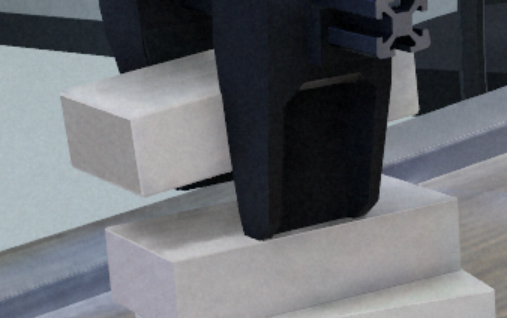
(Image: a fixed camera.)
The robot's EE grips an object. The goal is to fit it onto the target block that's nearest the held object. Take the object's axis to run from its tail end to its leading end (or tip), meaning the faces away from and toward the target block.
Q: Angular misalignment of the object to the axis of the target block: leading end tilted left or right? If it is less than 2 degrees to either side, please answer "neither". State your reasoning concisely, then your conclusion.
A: Leading end at [246, 141]
10 mm back along its center line: [240, 90]
If it were straight, that would be at [243, 88]
The difference has a component of 2.8 px left
At about 5.35 px/mm, that's 2.8 / 5.35 = 0.5 mm
Its tail end leans asin(0.5 / 10) = 3° that way, so its leading end points right
Answer: Right
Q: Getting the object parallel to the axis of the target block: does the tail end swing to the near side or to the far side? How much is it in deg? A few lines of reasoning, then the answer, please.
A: If it were straight, the object would be seen about 77° from end-on
It's seen about 74° from end-on
Its tail end leans 77 - 74 = 3° to the near side, so its leading end points to the far side
Answer: 3 degrees to the far side
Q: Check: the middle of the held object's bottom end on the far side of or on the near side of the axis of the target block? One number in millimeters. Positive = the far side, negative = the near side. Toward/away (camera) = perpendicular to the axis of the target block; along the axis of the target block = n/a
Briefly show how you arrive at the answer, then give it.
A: Leading end at [246, 141], target block at [281, 212]
Gap along the axis ≈ 13.2 mm
Pushed straight on, it lands at [251, 208]
Its miss has a component of 6.0 px to the far side
Scale that way ≈ 1.36 px/mm
Offset = 6.0 / 1.36 = 4.4 mm
Answer: 4.4
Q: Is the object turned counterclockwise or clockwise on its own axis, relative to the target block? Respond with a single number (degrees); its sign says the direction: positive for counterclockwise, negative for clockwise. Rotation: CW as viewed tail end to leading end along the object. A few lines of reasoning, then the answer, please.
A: Across its leading end, its midline runs from [105, 183] to [377, 101]
Matched to the target block, that would run from [101, 182] to [381, 103]
So it's rolled about 3° counterclockwise
Answer: 3
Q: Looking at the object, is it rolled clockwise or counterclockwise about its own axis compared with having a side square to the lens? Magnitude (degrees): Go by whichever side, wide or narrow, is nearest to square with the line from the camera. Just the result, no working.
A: 30 degrees counterclockwise
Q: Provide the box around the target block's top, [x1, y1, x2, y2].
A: [101, 170, 461, 261]
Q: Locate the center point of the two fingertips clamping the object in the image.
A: [257, 210]
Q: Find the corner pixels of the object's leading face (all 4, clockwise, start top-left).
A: [70, 168], [335, 90], [422, 113], [143, 199]
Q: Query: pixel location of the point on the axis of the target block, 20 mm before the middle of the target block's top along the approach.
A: [274, 108]
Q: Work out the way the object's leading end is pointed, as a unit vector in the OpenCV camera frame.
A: [0.13, 0.93, 0.33]
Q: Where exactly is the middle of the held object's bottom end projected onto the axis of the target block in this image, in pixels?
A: [277, 144]
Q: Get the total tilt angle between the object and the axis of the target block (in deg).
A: 5
